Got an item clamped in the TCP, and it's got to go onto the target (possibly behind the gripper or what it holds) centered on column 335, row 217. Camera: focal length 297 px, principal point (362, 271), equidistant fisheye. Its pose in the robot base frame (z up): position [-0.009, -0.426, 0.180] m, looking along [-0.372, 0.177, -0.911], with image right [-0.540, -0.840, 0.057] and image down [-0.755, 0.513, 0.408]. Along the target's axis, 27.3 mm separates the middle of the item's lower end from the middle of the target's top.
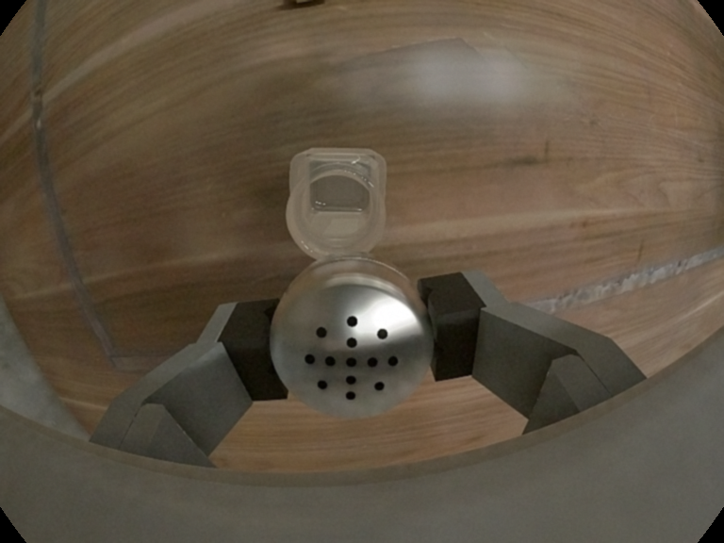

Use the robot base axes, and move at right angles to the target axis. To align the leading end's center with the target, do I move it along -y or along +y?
-y

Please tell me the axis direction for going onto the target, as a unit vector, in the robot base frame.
[0.00, 0.00, -1.00]

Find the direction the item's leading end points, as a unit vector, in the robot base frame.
[-0.24, 0.11, -0.97]

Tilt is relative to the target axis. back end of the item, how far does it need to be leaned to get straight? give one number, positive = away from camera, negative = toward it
+15.0°

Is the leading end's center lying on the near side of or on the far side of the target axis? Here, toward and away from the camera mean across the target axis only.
far side

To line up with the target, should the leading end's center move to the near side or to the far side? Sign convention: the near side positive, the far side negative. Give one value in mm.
18.1

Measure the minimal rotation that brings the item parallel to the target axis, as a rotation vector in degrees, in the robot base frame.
[-7, -14, 0]

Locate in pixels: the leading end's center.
(352, 319)

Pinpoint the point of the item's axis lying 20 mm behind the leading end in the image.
(351, 355)

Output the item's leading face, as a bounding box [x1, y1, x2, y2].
[285, 251, 420, 379]

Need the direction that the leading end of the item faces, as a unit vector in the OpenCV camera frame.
[-0.02, -0.16, 0.99]

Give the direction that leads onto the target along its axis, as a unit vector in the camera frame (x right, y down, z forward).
[-0.06, -0.41, 0.91]

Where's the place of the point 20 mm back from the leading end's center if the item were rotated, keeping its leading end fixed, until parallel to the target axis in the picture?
(355, 379)

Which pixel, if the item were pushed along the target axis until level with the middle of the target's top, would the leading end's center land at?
(349, 272)
